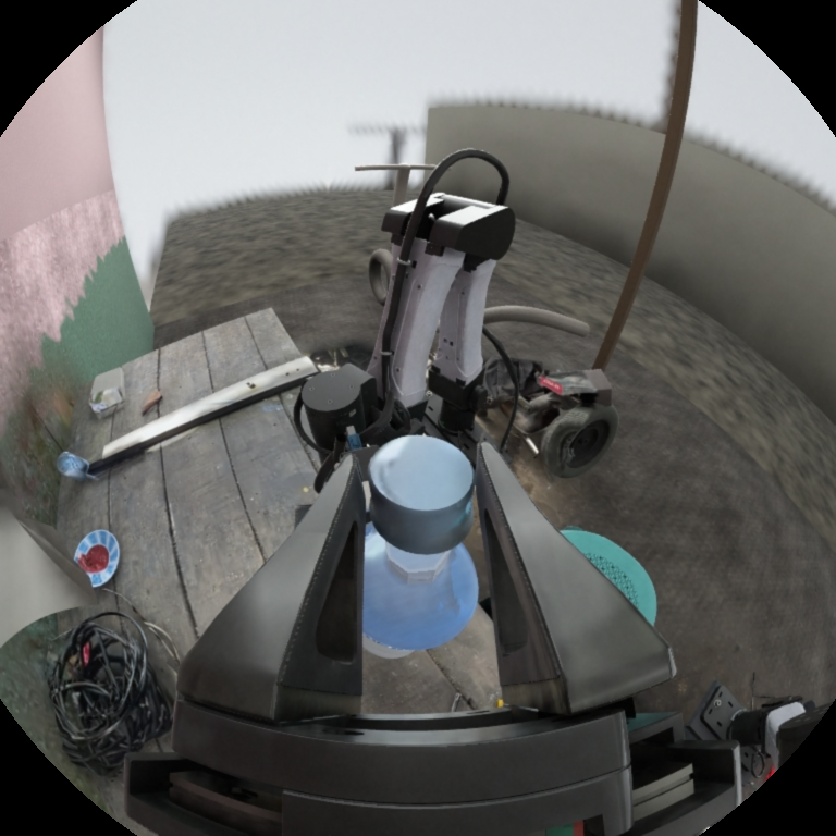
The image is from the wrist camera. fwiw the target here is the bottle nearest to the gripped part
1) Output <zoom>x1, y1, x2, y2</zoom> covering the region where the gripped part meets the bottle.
<zoom>330, 400, 560, 630</zoom>
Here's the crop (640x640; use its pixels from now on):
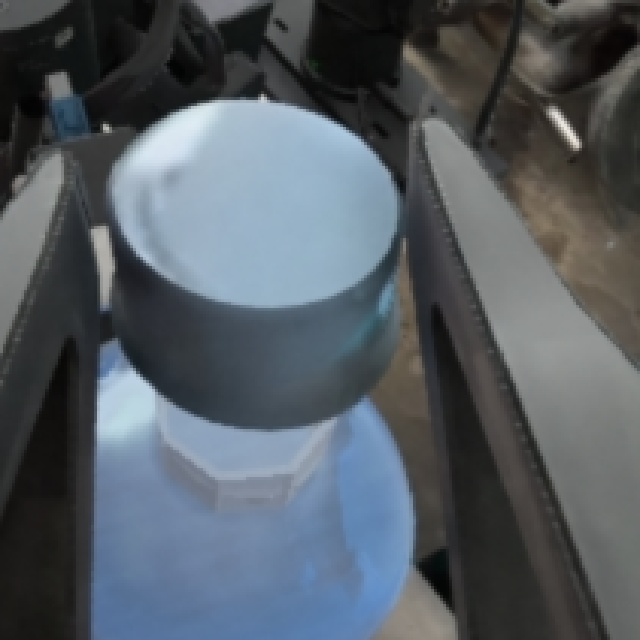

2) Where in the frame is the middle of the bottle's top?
(246, 396)

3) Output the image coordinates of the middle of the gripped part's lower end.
(255, 307)

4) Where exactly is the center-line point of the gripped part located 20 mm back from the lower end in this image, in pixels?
(268, 195)

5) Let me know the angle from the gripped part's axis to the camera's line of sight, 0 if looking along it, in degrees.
35°

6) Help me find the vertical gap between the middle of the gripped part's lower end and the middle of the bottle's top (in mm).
35.5 mm

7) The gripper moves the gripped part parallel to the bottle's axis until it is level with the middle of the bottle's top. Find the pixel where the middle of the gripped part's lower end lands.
(240, 422)

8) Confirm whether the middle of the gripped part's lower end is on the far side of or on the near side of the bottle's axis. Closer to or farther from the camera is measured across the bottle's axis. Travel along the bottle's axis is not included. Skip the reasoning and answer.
near side

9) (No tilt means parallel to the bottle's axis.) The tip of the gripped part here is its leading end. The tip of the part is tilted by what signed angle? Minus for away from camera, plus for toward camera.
+5°

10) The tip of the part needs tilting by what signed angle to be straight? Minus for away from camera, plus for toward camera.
-5°

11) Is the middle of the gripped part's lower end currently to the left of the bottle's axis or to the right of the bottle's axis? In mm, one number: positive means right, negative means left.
-0.3
